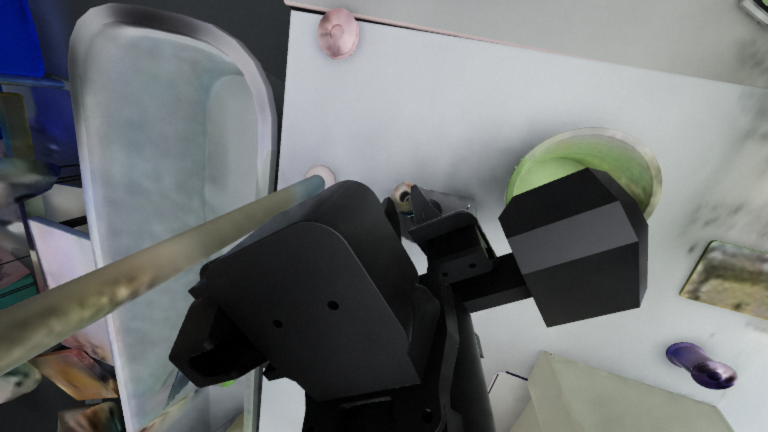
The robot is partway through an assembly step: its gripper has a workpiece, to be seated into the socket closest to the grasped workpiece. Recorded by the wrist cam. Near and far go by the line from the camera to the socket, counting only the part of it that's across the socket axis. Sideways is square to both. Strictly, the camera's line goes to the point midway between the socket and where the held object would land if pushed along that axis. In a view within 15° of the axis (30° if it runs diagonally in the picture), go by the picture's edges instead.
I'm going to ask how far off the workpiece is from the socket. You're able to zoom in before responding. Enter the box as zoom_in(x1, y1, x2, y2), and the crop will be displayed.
zoom_in(350, 140, 460, 250)
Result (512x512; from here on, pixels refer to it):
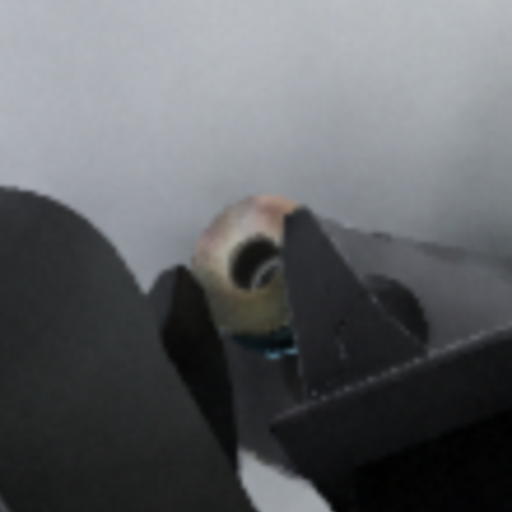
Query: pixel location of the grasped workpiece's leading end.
(281, 288)
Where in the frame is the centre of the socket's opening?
(351, 345)
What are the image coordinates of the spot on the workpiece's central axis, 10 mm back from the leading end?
(252, 269)
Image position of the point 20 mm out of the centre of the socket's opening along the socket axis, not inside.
(292, 295)
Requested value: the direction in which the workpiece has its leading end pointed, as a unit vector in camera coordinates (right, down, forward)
[0.52, 0.24, 0.82]
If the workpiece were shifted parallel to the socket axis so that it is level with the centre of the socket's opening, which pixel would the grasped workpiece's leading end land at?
(291, 296)
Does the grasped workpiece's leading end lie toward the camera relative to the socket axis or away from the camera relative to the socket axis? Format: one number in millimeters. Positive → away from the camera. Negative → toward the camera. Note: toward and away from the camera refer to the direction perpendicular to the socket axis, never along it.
15
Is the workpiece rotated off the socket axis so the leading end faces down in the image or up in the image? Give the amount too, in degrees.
4° up
